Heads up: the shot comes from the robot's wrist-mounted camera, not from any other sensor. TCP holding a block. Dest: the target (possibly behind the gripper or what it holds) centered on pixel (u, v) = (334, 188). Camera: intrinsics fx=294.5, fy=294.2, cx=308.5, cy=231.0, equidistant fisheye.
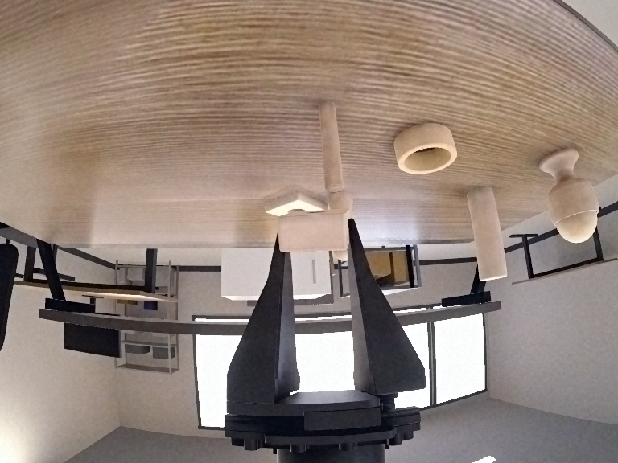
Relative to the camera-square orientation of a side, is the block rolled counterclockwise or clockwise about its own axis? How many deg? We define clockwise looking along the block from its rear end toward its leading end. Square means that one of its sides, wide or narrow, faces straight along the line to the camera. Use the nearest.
9.9° counterclockwise
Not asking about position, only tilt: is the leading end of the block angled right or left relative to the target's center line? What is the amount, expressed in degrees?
0.2° left
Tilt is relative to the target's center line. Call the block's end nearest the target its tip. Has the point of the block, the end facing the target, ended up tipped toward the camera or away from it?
Toward the camera
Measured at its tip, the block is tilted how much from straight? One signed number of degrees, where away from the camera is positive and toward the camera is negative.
-23.5°
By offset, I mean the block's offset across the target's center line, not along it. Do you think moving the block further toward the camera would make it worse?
No
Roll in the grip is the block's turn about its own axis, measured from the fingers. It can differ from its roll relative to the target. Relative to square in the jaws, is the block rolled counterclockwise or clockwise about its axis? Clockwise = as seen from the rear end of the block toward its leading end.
Counterclockwise
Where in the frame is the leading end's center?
[315, 212]
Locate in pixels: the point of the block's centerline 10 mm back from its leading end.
[317, 233]
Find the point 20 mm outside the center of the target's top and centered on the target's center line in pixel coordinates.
[337, 230]
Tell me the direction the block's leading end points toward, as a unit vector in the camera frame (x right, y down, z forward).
[-0.07, -0.99, -0.13]
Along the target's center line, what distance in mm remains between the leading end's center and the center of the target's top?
9.3 mm
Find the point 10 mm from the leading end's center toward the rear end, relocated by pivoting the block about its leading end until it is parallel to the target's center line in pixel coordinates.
[316, 232]
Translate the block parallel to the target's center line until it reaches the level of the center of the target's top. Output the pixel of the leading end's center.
[314, 194]
